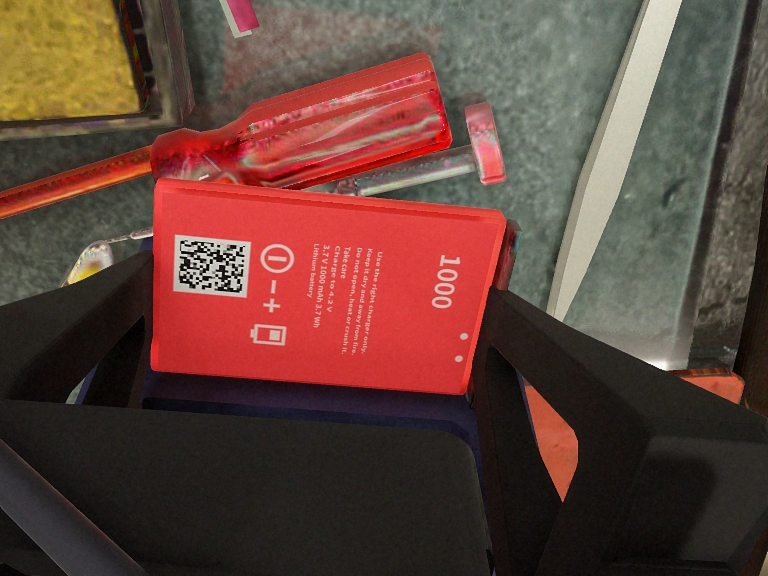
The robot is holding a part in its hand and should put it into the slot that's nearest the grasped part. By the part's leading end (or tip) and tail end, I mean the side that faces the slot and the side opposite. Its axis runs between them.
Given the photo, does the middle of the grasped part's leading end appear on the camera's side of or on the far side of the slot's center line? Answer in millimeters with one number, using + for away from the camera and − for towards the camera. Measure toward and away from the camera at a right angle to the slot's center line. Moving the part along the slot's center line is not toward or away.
4.1
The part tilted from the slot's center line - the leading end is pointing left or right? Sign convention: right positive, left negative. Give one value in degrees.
1
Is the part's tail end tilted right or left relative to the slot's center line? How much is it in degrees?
Left, 1°
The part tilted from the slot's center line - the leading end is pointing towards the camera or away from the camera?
Towards
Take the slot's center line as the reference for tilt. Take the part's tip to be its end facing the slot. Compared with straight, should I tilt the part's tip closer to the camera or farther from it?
Farther from the camera.
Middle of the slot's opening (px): (309, 421)
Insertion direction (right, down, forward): [-0.16, 0.82, 0.56]
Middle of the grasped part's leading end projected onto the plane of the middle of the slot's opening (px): (314, 408)
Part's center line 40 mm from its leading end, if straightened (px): (342, 222)
